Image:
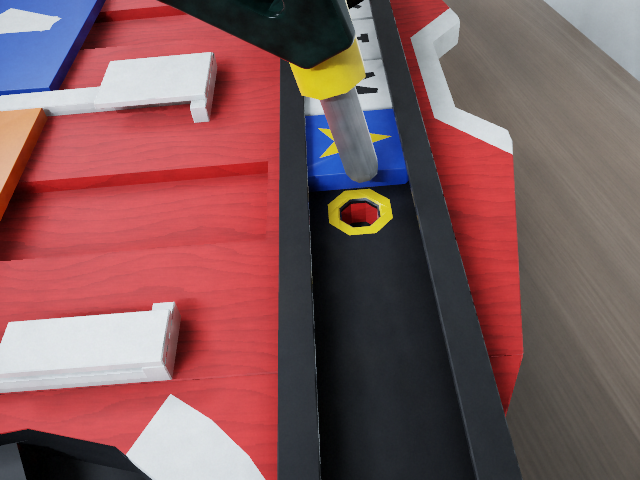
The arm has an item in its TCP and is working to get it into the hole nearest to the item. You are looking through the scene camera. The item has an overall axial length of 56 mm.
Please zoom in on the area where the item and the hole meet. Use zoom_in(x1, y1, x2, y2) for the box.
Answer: zoom_in(280, 80, 470, 270)
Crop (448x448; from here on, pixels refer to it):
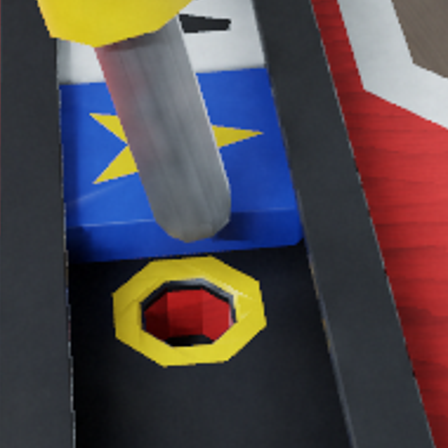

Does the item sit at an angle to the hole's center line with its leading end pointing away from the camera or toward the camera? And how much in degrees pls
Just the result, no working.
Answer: 3° toward

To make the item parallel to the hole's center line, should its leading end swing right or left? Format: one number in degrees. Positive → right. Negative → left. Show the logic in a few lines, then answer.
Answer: Leading end at (199, 222)
20 mm back along its center line: (152, 81)
If it were straight, that would be at (195, 81)
The difference has a component of 43.6 px left
At about 9.32 px/mm, that's 43.6 / 9.32 = 4.7 mm
Its top leans asin(4.7 / 20) = 14° that way, so its leading end points right
=> -14

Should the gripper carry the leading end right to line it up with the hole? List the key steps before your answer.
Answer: Leading end at (199, 222), hole at (188, 309)
Gap along the axis ≈ 10.0 mm
Pushed straight in, it lands at (200, 284)
Its miss has a component of 13.0 px right
Scale that way ≈ 8.19 px/mm
Offset = 13.0 / 8.19 = 1.6 mm
=> No

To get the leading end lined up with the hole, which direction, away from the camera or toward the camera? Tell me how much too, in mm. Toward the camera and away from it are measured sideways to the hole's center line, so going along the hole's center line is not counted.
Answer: 4.3 mm toward

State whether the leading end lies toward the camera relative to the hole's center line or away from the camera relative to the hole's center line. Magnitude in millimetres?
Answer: 4.3 mm away
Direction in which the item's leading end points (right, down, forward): [0.30, 0.69, 0.66]
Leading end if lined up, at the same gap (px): (186, 248)
